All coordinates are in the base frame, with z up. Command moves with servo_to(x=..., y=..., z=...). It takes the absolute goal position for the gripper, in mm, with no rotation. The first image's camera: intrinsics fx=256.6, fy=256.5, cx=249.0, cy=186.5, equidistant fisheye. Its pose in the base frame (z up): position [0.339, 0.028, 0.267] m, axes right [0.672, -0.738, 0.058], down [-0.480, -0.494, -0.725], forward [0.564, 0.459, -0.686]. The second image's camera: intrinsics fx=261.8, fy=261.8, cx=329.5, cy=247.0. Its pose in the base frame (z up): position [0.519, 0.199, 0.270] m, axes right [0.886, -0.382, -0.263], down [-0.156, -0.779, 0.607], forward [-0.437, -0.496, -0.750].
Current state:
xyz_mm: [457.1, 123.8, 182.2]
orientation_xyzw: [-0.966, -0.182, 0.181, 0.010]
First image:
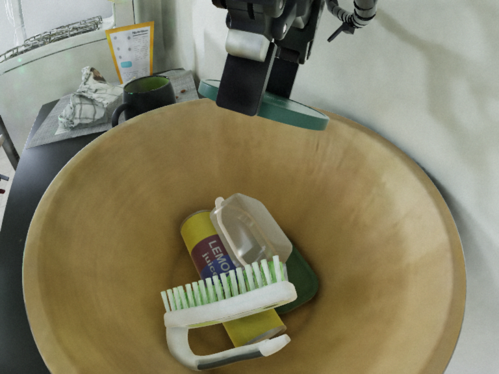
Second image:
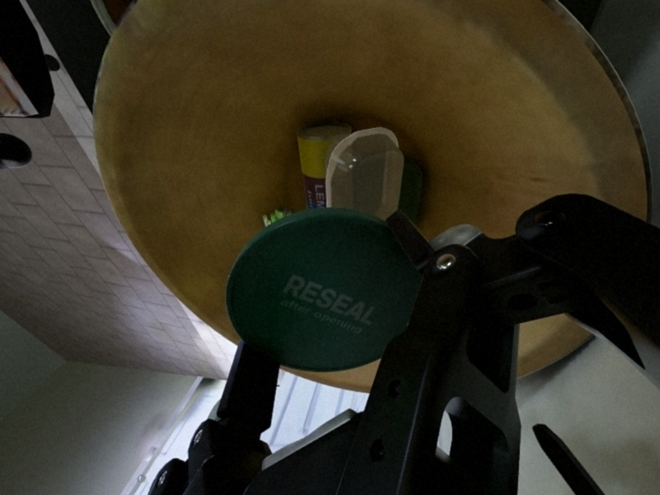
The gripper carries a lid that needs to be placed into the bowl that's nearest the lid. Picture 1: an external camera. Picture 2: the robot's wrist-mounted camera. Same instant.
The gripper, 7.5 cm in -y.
servo_to(x=457.1, y=48.8, z=182.2)
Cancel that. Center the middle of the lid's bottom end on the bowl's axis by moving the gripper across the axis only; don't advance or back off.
servo_to(x=427.3, y=101.4, z=182.2)
